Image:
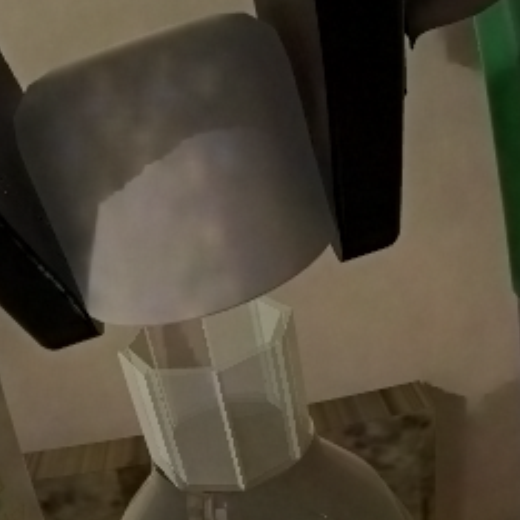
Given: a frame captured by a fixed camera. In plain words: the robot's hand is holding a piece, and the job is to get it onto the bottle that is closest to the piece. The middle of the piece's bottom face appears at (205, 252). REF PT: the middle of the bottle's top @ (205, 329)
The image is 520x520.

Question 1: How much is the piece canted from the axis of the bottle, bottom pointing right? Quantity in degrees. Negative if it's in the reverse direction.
6.7

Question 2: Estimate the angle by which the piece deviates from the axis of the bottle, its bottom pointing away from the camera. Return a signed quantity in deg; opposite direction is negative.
3.9

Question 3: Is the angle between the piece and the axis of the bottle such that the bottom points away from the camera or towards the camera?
away

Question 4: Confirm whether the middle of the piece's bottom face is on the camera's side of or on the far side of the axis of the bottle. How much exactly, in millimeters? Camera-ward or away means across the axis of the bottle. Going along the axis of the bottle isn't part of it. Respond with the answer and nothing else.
10.0 mm to the camera's side

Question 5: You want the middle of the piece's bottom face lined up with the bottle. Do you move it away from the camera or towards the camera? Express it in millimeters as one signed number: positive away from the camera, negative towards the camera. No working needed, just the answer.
10.0
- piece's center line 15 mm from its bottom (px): (159, 119)
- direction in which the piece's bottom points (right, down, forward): [0.28, 0.85, 0.45]
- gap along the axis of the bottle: 13.7 mm
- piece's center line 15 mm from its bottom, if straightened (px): (175, 113)
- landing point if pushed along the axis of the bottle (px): (229, 362)
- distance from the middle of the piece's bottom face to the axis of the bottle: 10.2 mm
